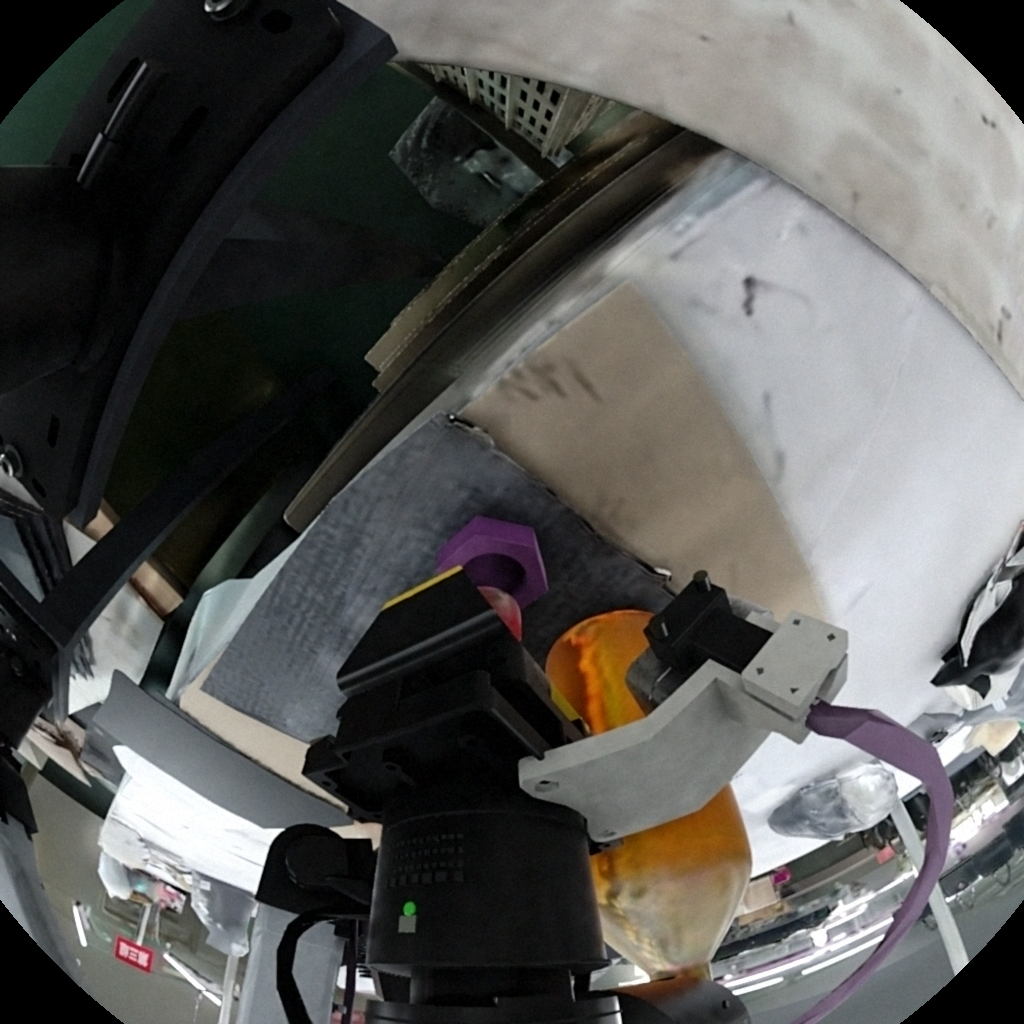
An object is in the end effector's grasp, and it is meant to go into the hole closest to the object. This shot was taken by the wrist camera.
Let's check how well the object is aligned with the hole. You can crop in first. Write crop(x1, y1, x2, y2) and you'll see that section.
crop(380, 500, 550, 670)
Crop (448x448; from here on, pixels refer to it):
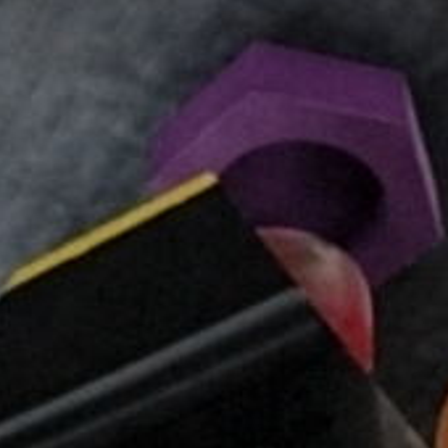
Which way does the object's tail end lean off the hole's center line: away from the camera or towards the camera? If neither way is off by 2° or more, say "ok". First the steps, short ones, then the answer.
If it were straight, the object would be seen about 44° from end-on
It's seen about 38° from end-on
Its tail end leans 44 - 38 = 6° towards the camera, so its leading end points away from the camera
Answer: towards
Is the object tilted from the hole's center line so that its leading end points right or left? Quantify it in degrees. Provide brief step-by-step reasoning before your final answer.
Leading end at (275, 300)
10 mm back along its center line: (273, 337)
If it were straight, that would be at (274, 342)
The difference has a component of 0.4 px left
At about 6.06 px/mm, that's 0.4 / 6.06 = 0.1 mm
Its tail end leans asin(0.1 / 10) = 1° that way, so its leading end points right
Answer: 1° right
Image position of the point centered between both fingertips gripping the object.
(272, 316)
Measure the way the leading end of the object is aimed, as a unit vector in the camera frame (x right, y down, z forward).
[-0.03, -0.42, 0.91]
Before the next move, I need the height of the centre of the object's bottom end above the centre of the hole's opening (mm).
24.7
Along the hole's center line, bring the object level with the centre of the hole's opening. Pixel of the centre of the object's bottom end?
(278, 210)
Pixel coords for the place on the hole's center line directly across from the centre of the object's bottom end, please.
(297, 303)
